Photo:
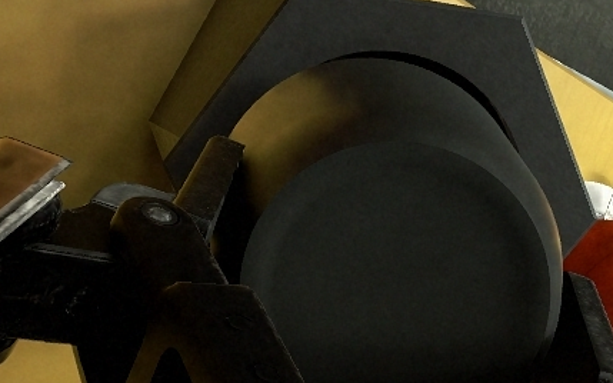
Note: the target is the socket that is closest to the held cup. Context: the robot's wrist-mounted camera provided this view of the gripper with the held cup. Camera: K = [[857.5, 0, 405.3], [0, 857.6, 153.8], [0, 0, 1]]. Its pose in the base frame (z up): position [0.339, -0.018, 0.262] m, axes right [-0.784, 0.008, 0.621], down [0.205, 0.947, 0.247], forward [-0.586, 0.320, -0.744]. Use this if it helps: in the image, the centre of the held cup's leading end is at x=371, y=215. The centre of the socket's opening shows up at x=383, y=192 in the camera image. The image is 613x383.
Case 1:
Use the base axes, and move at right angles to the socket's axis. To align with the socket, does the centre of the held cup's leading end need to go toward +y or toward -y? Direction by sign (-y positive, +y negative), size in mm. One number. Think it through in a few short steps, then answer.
Move to the right ≈ 3.9 mm, along [-0.81, 0.01, 0.58]
Move toward the bottom of the picture ≈ 0.5 mm, along [0.09, 0.99, 0.10]
y: 3.9 × 0.01 + 0.5 × 0.99 = 0.5 mm
So: -0.5
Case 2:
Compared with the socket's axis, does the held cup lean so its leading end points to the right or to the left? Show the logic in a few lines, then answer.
Leading end at x=371, y=215
50 mm back along its center line: x=386, y=264
If it were straight, that would be at x=373, y=280
The difference has a component of 13.8 px to the right
At about 5.07 px/mm, that's 13.8 / 5.07 = 2.7 mm
Its rear end leans asin(2.7 / 50) = 3° that way, so its leading end points to the left
So: left
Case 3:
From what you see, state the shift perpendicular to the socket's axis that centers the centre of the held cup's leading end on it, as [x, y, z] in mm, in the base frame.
[-3.1, 0.6, 2.3]
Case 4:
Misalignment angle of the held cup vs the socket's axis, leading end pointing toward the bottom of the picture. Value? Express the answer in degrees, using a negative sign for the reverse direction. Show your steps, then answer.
Leading end at x=371, y=215
50 mm back along its center line: x=386, y=264
If it were straight, that would be at x=373, y=280
The difference has a component of 16.0 px toward the top of the picture
At about 4.85 px/mm, that's 16.0 / 4.85 = 3.3 mm
Its rear end leans asin(3.3 / 50) = 4° that way, so its leading end points toward the bottom of the picture
So: 4
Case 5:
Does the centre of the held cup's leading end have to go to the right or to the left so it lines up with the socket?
right
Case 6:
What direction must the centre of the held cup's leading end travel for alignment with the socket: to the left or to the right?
right
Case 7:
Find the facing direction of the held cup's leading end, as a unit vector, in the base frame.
[-0.52, 0.20, -0.83]
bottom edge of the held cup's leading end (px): x=372, y=369
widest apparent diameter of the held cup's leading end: 317 px
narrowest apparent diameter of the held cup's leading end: 306 px
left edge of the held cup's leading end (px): x=208, y=219
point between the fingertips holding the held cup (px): x=388, y=228
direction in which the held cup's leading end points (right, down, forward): [-0.10, -0.12, 0.99]
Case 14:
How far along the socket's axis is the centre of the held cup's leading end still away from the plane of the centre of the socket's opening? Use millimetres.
Hard to tell from nearly end-on: roughly 19 to 45 mm. A side view would help.
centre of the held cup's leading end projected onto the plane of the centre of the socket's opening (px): x=370, y=190
